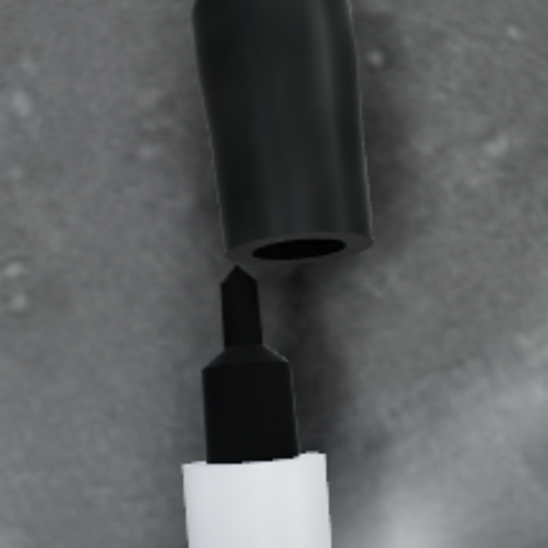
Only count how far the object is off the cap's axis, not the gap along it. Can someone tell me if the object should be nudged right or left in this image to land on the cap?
It should be nudged right.
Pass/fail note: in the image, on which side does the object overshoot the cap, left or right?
Left
